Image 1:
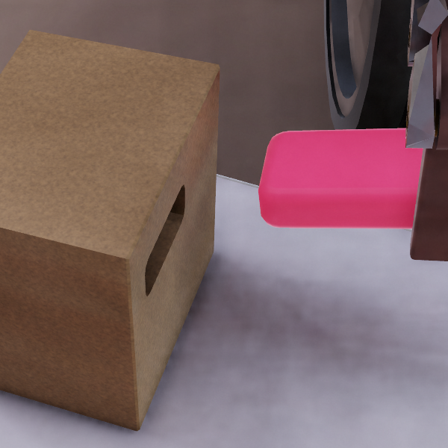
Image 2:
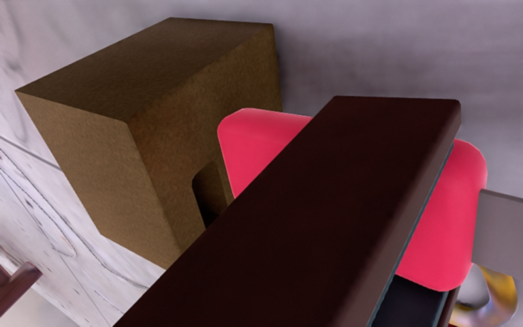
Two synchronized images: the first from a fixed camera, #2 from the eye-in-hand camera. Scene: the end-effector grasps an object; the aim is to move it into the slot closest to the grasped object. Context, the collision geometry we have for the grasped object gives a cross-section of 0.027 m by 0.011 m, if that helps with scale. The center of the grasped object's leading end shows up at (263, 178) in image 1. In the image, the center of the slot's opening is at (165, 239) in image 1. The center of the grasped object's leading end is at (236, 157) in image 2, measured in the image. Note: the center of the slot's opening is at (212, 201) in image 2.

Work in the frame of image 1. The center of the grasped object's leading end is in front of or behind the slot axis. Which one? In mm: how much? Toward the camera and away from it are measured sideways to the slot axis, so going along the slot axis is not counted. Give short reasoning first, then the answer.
Image 1: leading end at (263, 178), slot at (165, 239)
Image 2: leading end at (236, 157), slot at (212, 201)
Let g be the gap along the axis, d the offset away from image 1's camera, and s the offset downward in image 1
s ≈ -19.2 mm
In image 1 it looks 19.3 mm out along the axis: 0.97 g + 0.22 d + 0.01 s = 19.3
In image 2 it looks -13.2 mm across the axis (down is positive): -0.99 d - 0.1 s = -13.2
Solving: g = 16.6 mm, d = 15.3 mm
So: behind, 15.3 mm

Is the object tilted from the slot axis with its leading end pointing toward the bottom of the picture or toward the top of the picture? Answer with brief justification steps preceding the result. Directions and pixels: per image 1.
Leading end at (263, 178)
30 mm back along its center line: (394, 177)
If it were straight, that would be at (390, 205)
The difference has a component of 28.7 px toward the top of the picture
At about 4.37 px/mm, that's 28.7 / 4.37 = 6.6 mm
Its rear end leans asin(6.6 / 30) = 13° that way, so its leading end points toward the bottom of the picture
So: down

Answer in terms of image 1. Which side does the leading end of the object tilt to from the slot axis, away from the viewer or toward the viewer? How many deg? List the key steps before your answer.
If it were straight, the object would be seen about 81° from end-on
It's seen about 81° from end-on
Its rear end leans 81 - 81 = 0°
So: 0°

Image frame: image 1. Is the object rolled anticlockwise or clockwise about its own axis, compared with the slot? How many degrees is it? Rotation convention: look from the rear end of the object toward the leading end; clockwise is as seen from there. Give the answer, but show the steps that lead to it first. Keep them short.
Across its leading end, its midline runs from (262, 161) to (265, 195)
Matched to the slot, that would run from (261, 163) to (265, 193)
So it's rolled about 6° clockwise
So: clockwise, 6°

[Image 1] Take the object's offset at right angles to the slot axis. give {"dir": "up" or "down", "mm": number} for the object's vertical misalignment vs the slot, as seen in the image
{"dir": "up", "mm": 19.2}

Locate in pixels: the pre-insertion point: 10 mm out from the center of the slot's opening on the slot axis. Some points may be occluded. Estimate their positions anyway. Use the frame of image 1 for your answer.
(207, 249)

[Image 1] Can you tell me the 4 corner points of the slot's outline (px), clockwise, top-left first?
(184, 179), (184, 215), (146, 301), (144, 266)

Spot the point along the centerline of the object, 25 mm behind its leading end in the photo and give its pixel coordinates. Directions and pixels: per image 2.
(311, 179)

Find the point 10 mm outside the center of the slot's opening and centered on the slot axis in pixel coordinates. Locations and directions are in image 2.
(236, 210)

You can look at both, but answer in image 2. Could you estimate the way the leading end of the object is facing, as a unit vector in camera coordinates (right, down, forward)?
[-0.71, -0.21, 0.67]

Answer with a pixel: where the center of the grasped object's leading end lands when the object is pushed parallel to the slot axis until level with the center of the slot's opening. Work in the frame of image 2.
(191, 144)

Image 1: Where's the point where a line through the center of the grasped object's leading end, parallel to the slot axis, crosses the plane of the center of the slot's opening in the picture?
(198, 164)
